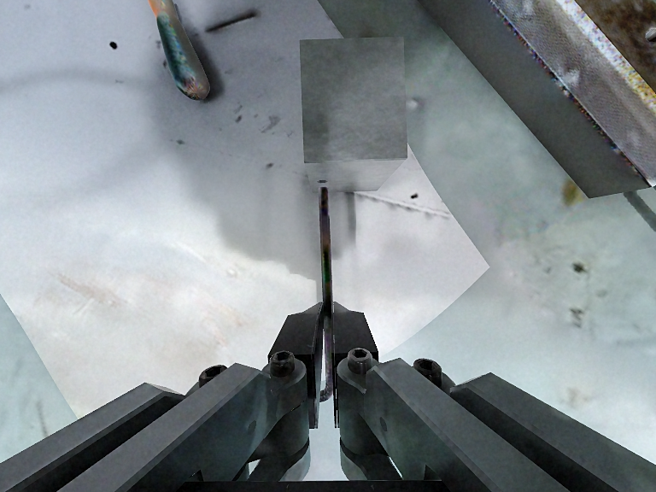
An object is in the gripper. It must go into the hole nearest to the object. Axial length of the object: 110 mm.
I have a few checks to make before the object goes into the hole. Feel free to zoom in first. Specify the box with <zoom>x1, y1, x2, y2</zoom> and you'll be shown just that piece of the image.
<zoom>290, 170, 390, 270</zoom>
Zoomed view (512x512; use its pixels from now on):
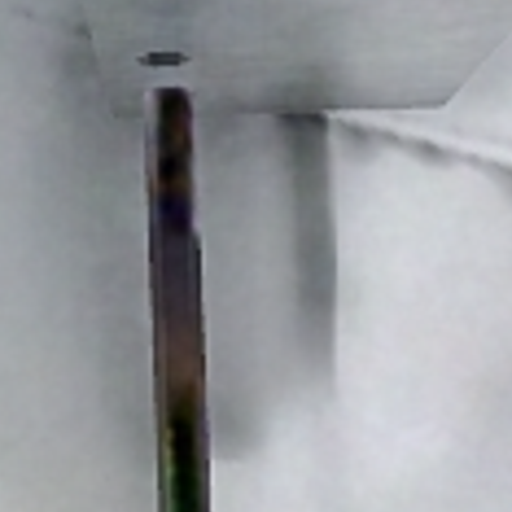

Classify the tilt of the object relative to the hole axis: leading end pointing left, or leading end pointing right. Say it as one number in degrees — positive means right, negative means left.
-0.1

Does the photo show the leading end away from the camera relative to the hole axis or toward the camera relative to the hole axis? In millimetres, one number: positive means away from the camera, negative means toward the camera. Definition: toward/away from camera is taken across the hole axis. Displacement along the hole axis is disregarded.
-1.6

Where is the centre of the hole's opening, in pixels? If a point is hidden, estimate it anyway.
(163, 59)

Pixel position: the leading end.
(168, 93)

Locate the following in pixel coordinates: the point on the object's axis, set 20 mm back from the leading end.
(175, 281)

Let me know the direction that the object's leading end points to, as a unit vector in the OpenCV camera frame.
[-0.04, -1.00, 0.07]

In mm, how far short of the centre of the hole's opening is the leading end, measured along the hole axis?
4.1 mm

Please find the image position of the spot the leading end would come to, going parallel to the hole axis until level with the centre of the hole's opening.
(167, 55)

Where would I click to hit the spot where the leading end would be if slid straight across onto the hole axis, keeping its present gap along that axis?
(165, 97)
